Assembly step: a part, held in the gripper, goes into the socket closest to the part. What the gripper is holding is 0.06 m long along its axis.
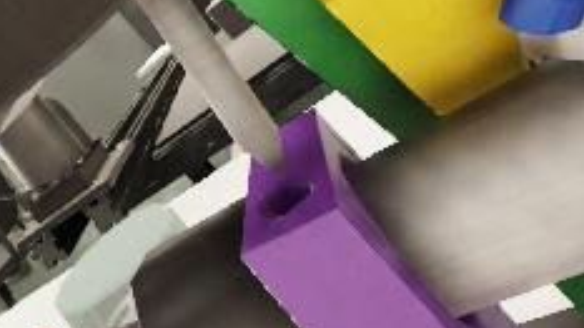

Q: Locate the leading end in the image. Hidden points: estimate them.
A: (279, 168)

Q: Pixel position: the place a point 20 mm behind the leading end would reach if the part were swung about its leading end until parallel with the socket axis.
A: (185, 63)

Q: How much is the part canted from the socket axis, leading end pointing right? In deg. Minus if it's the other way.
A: -7

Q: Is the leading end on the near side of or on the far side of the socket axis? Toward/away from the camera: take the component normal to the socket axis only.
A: far side

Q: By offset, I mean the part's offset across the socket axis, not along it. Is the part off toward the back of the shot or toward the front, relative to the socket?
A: Toward the back

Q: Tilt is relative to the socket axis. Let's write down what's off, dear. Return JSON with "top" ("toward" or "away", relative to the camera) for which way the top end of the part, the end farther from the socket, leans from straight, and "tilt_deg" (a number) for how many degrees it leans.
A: {"top": "toward", "tilt_deg": 14}

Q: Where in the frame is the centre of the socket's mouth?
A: (283, 196)

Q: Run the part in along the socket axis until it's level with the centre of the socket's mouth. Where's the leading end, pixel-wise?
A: (291, 181)
